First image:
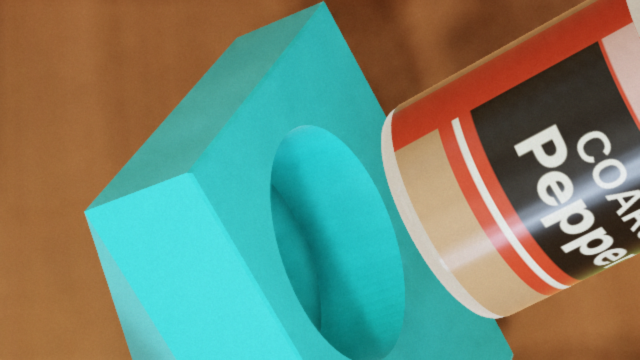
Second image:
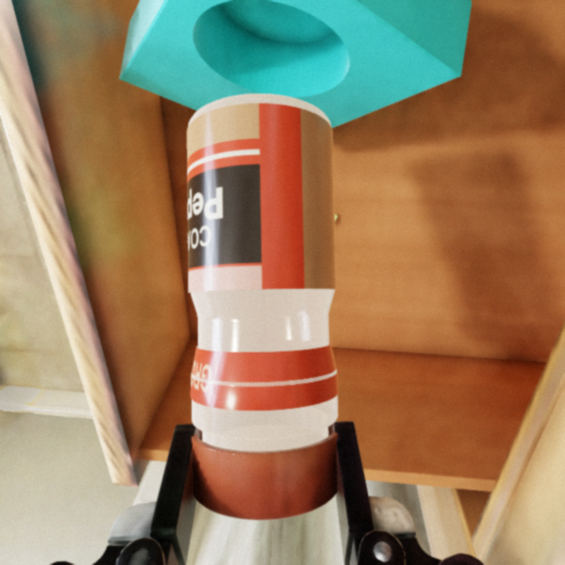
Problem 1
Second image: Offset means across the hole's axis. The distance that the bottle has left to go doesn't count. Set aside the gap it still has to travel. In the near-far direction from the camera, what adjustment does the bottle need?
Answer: Move it nearer the camera.
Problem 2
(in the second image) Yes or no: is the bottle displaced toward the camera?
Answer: No
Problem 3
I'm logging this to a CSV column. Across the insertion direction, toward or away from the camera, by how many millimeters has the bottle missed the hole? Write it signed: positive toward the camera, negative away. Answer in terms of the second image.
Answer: -2.4
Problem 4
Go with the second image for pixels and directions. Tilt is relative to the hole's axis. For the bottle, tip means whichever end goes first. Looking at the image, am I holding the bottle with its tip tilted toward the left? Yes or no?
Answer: Yes
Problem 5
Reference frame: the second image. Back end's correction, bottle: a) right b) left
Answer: b
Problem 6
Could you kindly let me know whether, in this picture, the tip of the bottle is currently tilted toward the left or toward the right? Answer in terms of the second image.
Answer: The tip is tilted toward the left.
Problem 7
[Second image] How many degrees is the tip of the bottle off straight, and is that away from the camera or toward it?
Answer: 2°, away from the camera
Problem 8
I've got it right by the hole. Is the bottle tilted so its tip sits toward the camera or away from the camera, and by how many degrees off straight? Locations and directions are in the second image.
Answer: Tip away from the camera, 2°
